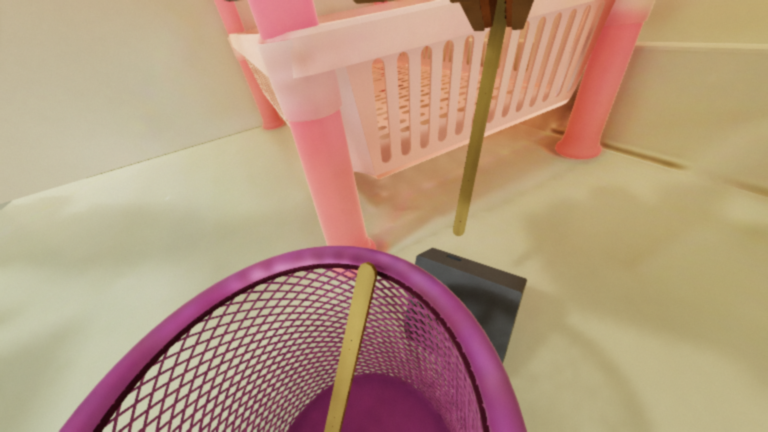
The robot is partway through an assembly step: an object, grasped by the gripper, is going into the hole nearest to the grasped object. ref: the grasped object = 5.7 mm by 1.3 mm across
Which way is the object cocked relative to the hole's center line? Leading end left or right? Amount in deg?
Right, 1.0 degrees
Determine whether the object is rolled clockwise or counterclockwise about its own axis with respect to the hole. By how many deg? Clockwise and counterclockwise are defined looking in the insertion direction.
Hard to tell from this view: probably between 6.0 degrees clockwise and 35.0 degrees counterclockwise. A closer look or another angle would help.
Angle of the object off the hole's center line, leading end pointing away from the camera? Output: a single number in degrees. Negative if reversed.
7.5
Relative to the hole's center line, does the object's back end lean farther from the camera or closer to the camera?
Closer
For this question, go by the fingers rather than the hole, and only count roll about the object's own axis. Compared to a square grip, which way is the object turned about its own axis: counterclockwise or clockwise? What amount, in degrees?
Can't tell exactly from this view: somewhere between 2.0 degrees counterclockwise and 43.0 degrees counterclockwise. A closer look or another angle would help.
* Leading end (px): (457, 235)
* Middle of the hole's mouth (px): (453, 258)
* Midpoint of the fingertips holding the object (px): (501, 10)
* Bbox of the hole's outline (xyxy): [445, 254, 462, 261]
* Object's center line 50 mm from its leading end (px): (477, 134)
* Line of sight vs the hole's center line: 71.5 degrees
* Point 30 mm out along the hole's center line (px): (466, 201)
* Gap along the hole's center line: 12.2 mm
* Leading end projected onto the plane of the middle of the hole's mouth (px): (452, 257)
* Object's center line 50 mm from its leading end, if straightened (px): (479, 135)
